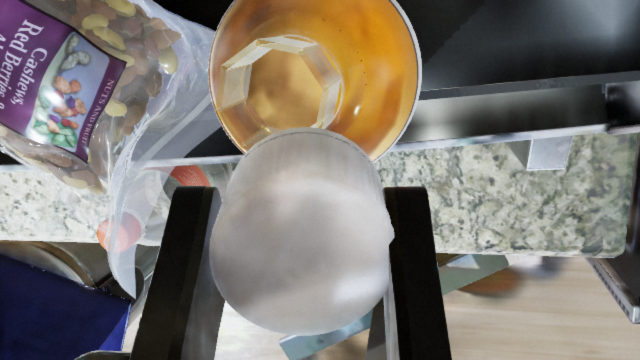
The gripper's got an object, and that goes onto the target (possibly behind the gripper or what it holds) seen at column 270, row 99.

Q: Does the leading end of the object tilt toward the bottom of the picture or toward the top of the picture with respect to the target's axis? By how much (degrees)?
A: 6° up
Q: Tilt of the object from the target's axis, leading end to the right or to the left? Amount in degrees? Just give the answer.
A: 9° left
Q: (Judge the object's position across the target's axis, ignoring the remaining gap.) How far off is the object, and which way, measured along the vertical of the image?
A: 18.0 mm toward the bottom
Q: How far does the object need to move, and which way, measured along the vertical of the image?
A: 18.0 mm toward the top
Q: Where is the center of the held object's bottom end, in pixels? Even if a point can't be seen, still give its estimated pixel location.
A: [305, 200]
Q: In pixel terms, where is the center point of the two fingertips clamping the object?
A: [306, 206]
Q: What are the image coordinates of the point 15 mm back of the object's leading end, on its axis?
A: [301, 236]
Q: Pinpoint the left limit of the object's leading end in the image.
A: [227, 201]
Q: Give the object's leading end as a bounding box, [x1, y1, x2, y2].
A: [228, 127, 382, 267]
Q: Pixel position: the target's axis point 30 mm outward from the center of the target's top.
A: [225, 123]
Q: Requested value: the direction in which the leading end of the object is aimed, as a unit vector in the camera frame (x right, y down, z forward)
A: [0.02, -0.37, 0.93]
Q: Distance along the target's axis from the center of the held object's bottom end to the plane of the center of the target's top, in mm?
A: 12.9 mm
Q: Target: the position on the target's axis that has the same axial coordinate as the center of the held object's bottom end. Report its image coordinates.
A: [254, 108]
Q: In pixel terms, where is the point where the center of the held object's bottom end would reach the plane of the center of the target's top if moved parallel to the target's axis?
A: [316, 182]
